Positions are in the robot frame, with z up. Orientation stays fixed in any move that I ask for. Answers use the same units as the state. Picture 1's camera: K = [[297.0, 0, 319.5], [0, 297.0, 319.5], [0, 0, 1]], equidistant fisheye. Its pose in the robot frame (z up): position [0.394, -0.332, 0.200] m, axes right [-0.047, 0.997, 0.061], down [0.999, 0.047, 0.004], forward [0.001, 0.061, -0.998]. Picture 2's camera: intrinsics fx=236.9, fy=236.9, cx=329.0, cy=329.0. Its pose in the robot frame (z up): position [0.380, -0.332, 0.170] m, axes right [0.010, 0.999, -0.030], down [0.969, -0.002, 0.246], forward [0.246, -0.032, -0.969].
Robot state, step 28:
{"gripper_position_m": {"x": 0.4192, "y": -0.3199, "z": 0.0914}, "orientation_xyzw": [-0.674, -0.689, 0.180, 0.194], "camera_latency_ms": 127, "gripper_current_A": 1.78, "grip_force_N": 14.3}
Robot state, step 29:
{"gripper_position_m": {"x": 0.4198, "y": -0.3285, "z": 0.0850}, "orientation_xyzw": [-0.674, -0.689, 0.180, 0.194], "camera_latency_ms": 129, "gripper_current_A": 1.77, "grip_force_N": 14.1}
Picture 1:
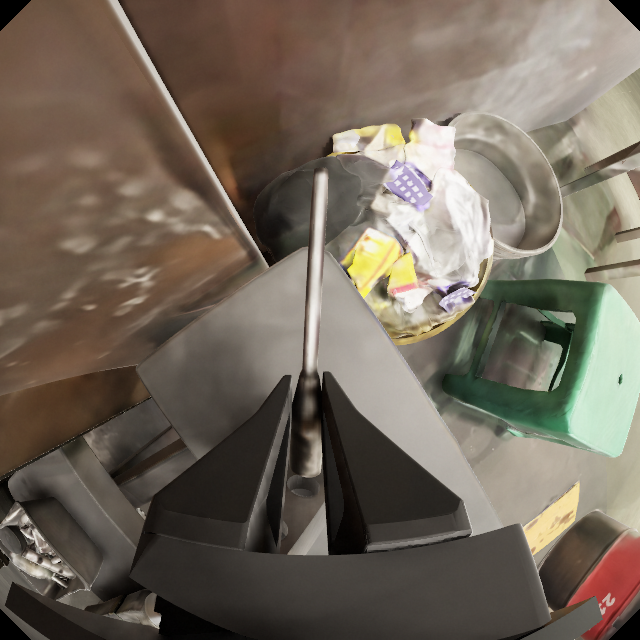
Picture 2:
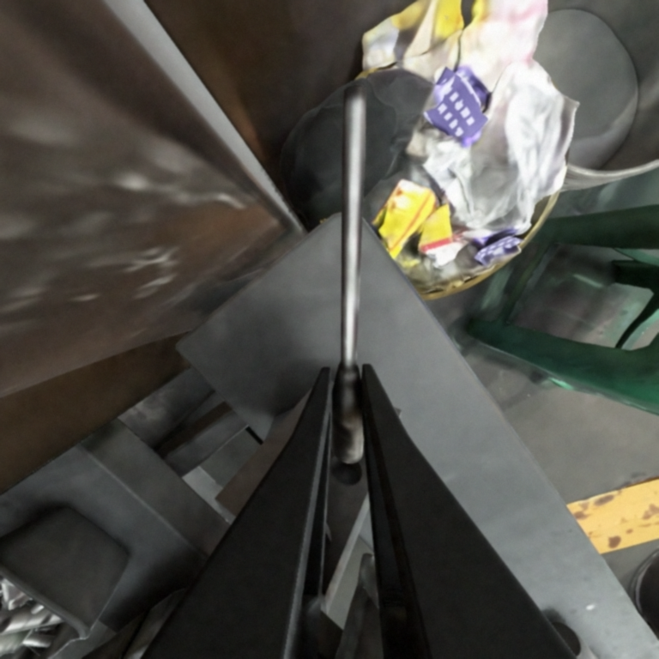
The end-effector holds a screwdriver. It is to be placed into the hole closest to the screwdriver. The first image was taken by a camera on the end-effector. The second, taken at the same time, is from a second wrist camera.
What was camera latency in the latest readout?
129 ms
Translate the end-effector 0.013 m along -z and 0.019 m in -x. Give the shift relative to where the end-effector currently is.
{"x": -0.0190, "y": 0.0000, "z": -0.0130}
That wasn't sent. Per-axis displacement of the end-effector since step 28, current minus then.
{"x": 0.0006, "y": -0.0086, "z": -0.0064}
